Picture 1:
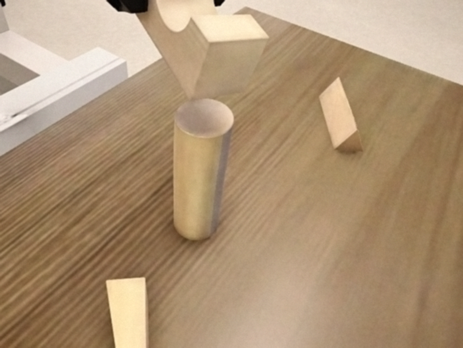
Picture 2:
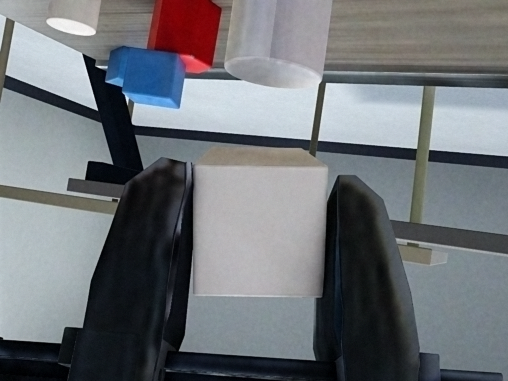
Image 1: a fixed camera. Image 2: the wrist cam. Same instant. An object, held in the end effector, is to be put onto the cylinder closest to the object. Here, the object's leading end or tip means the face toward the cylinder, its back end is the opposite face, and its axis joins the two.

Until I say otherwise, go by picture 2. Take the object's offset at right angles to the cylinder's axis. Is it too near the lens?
Yes
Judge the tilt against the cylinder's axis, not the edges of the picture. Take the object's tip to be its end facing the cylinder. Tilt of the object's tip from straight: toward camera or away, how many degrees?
Toward, 12°
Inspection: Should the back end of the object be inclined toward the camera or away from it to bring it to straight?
The back end should be inclined 12° toward the camera.
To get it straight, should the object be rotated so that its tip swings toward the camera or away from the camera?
Away from the camera
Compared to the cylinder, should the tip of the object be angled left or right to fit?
Right.
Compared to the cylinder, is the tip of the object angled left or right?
Left.
